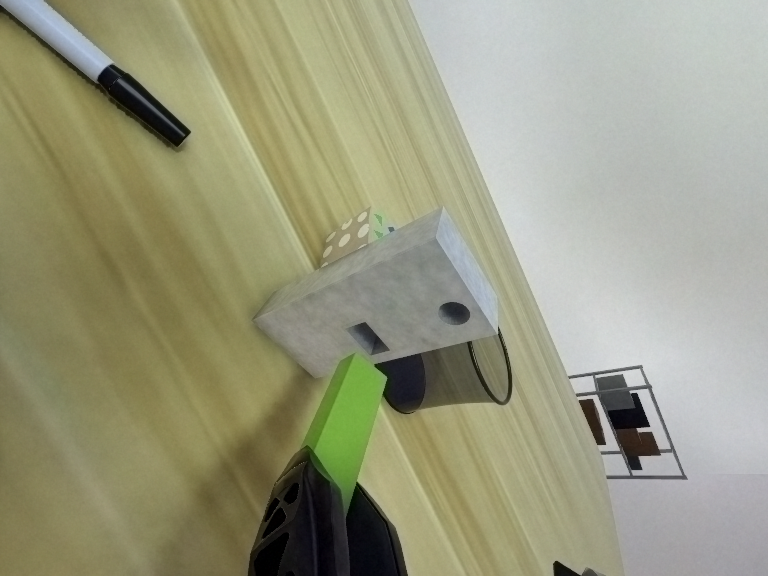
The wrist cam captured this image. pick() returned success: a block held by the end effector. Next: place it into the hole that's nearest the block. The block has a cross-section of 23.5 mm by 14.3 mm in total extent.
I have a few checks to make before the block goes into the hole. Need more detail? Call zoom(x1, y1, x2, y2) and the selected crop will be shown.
zoom(250, 250, 500, 500)
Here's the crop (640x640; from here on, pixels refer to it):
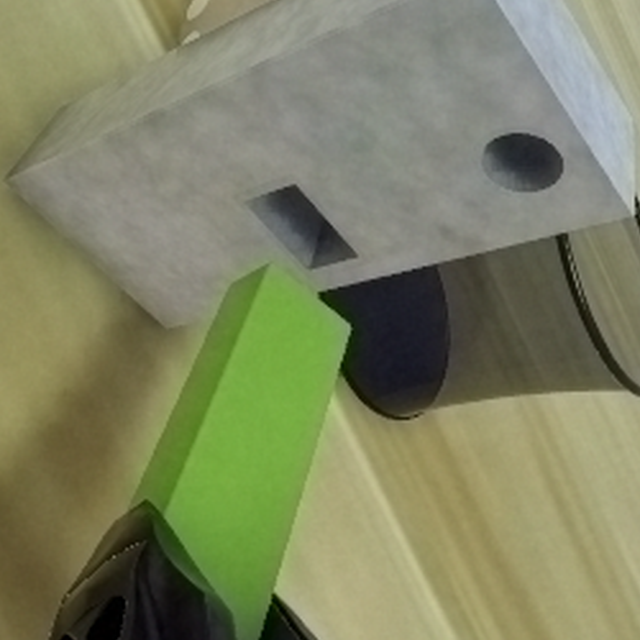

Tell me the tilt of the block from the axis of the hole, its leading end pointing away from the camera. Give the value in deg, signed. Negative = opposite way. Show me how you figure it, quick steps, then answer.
If it were straight, the block would be seen about 57° from end-on
It's seen about 56° from end-on
Its tail end leans 57 - 56 = 1° toward the camera, so its leading end points away from the camera
Final answer: 1

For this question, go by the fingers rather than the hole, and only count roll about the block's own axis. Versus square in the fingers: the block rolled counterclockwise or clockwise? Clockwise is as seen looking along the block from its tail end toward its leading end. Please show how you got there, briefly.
Across its leading end, its midline runs from (250, 270) to (330, 335)
Square in the fingers, that would run from (258, 267) to (322, 337)
So it's rolled about 12° counterclockwise
Final answer: counterclockwise

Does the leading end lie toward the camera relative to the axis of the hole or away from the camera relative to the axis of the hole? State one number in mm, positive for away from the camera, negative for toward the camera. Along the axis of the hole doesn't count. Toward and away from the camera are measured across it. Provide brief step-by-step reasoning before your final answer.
Leading end at (291, 303), hole at (301, 229)
Gap along the axis ≈ 16.7 mm
Pushed straight in, it lands at (313, 242)
Its miss has a component of 8.3 px away from the camera
Scale that way ≈ 2.78 px/mm
Offset = 8.3 / 2.78 = 3.0 mm
Final answer: 3.0

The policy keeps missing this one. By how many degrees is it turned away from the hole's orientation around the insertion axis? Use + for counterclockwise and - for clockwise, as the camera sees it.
11°

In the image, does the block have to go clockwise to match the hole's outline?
Yes.

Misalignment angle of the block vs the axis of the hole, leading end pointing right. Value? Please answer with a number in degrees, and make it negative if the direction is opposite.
1

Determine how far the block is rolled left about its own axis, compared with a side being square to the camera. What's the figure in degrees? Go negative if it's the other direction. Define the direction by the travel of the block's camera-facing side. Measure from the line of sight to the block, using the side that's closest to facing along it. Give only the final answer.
-29

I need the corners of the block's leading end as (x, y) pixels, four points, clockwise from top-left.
(229, 281), (271, 258), (353, 325), (309, 344)

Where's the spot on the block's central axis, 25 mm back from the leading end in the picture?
(251, 411)

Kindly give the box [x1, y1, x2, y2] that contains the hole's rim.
[242, 183, 359, 270]

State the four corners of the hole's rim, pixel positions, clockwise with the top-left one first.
(242, 201), (295, 183), (359, 256), (307, 270)

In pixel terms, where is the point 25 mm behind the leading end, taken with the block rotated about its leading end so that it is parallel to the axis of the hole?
(252, 412)

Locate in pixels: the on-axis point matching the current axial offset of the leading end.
(278, 289)
